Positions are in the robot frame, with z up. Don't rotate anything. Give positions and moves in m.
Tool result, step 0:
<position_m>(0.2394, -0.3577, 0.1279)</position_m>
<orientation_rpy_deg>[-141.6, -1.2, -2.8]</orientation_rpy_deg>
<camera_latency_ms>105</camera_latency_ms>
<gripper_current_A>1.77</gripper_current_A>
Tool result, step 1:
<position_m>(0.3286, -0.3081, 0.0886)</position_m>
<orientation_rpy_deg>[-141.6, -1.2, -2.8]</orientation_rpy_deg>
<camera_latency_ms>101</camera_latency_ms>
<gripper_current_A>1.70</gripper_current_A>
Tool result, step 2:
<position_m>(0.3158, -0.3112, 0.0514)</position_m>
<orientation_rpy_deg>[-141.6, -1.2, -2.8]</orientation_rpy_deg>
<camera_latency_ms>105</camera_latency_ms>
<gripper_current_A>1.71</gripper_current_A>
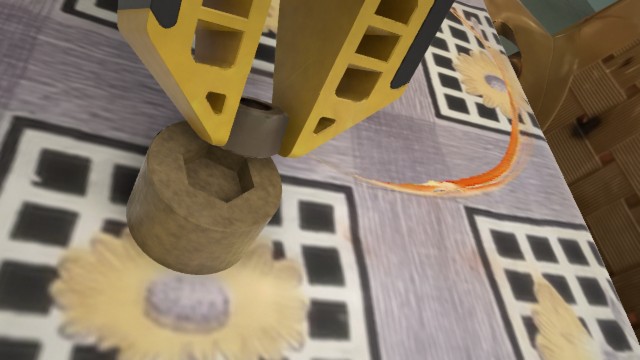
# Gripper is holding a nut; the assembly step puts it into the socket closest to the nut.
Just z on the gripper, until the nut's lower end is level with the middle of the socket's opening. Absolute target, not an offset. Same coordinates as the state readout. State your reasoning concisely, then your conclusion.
Now at (0.3158, -0.3112, 0.0514)
Move by (0.0000, 0.0000, -0.0051)
x: 0.3158 + 0.0000 = 0.3158
y: -0.3112 + 0.0000 = -0.3112
z: 0.0514 - 0.0051 = 0.0463
Answer: (0.3158, -0.3112, 0.0463)
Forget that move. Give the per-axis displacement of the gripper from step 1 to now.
(-0.0128, -0.0031, -0.0372)
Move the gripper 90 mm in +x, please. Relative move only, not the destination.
(0.0900, 0.0000, 0.0000)
